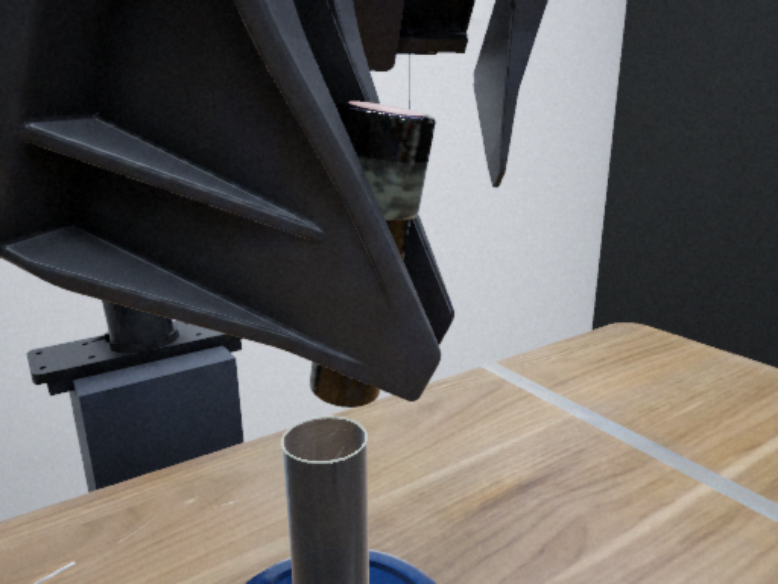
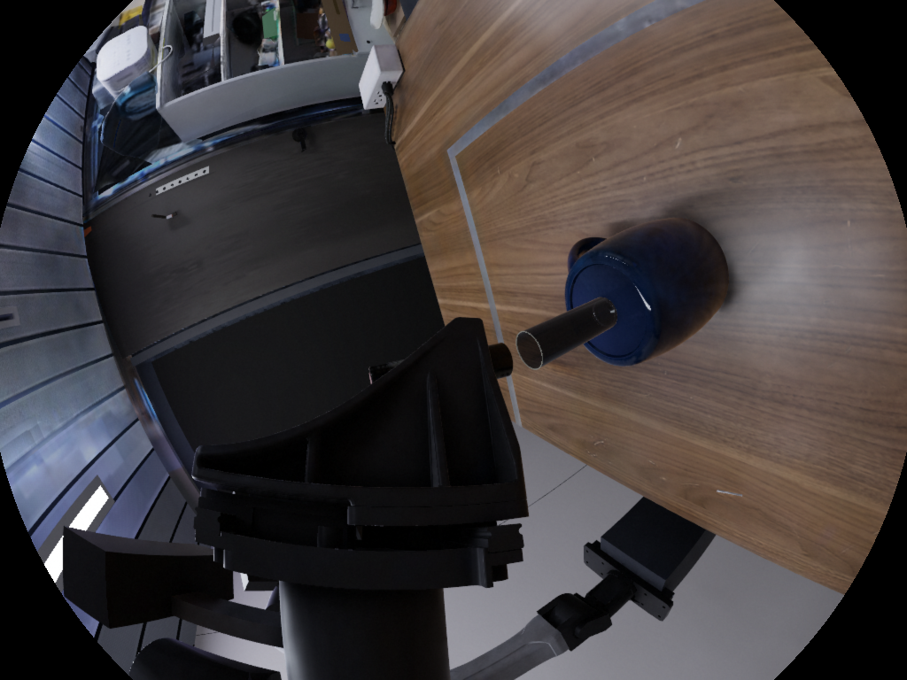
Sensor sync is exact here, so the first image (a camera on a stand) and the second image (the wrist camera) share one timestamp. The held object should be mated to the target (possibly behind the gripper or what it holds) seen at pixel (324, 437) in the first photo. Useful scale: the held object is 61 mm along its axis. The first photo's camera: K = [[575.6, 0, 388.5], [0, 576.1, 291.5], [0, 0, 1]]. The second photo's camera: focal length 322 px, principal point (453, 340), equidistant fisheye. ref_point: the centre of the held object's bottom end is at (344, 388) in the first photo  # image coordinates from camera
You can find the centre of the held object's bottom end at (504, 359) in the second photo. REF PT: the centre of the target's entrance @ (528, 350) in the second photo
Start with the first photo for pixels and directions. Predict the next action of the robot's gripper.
Swing the held object's back end 9 deg left and 6 deg away from the camera, pivoting on its leading end. Shift the held object 5 mm left and 4 mm towards the camera. Then slide it straight in.
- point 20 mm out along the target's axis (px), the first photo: (320, 353)
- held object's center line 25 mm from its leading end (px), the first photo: (360, 285)
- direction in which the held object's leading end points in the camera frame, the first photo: [-0.16, 0.91, 0.38]
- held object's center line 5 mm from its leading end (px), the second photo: (495, 361)
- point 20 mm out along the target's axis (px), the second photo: (492, 367)
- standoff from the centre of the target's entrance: 10 mm
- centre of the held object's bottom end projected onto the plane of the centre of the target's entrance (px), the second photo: (520, 351)
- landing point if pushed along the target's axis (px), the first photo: (345, 425)
